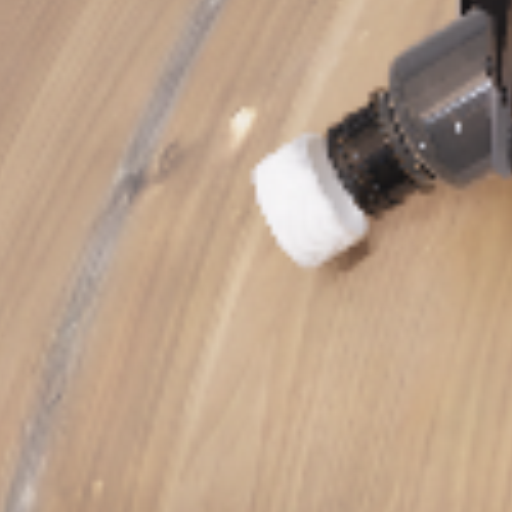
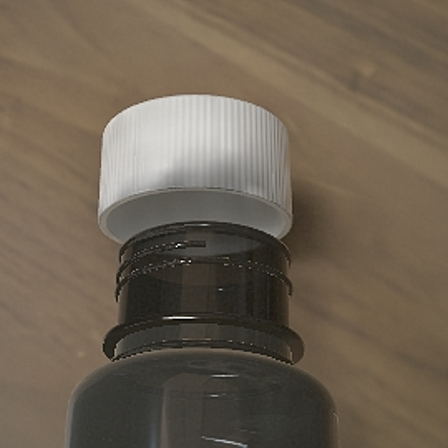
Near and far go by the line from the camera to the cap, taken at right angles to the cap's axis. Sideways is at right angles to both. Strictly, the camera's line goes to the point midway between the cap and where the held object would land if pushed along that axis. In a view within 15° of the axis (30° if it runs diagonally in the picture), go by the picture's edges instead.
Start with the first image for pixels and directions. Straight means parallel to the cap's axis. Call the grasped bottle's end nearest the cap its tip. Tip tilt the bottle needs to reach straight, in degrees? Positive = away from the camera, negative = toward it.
-3°
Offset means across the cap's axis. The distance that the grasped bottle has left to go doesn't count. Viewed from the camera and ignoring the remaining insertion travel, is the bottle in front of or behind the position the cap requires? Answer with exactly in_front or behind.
behind
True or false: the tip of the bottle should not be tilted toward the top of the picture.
False
